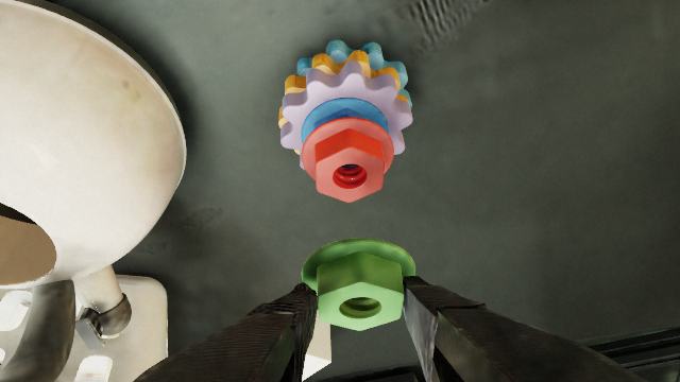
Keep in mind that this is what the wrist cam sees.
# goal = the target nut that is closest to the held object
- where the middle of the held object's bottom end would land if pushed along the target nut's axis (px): (349, 180)
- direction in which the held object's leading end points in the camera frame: [-0.02, -0.73, 0.68]
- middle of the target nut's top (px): (349, 177)
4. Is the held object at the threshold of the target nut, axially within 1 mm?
no
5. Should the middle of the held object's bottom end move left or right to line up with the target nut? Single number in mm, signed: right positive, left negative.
0.1
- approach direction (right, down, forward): [-0.05, -0.72, 0.69]
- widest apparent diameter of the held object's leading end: 114 px
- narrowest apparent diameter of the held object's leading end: 64 px
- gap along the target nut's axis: 39.0 mm
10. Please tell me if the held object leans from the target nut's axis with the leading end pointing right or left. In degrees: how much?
2° right
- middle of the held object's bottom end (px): (358, 270)
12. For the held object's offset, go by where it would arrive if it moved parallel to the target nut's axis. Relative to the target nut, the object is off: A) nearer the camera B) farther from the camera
B
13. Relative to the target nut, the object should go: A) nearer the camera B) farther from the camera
A
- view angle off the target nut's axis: 45°
